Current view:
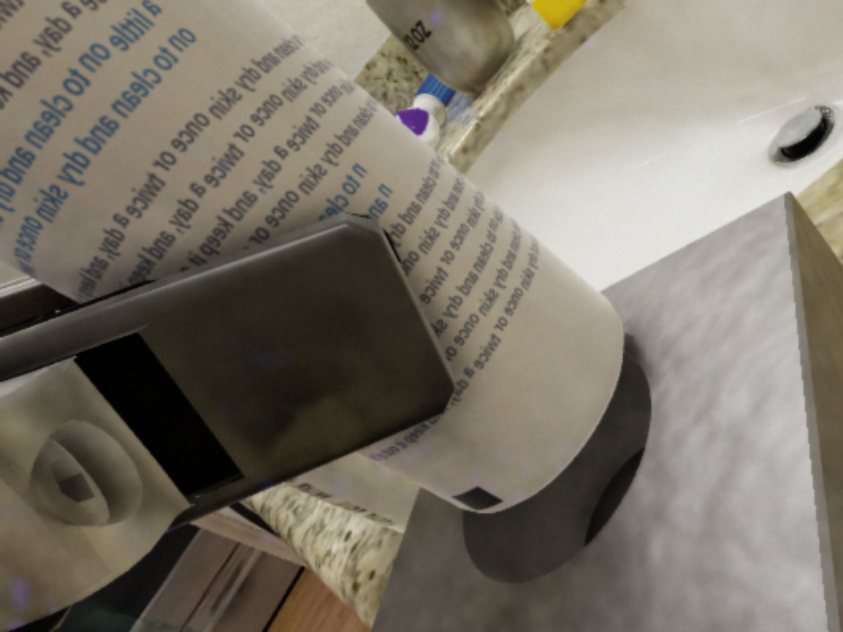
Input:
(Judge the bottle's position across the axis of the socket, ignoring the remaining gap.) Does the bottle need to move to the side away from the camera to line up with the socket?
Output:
No

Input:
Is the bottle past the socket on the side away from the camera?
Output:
Yes

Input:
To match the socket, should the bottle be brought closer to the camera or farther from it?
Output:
Closer

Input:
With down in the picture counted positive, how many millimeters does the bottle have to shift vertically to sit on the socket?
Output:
5.5 mm

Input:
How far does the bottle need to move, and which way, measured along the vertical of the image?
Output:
5.5 mm toward the bottom

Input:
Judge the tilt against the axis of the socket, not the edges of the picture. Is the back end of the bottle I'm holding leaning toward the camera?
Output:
No.
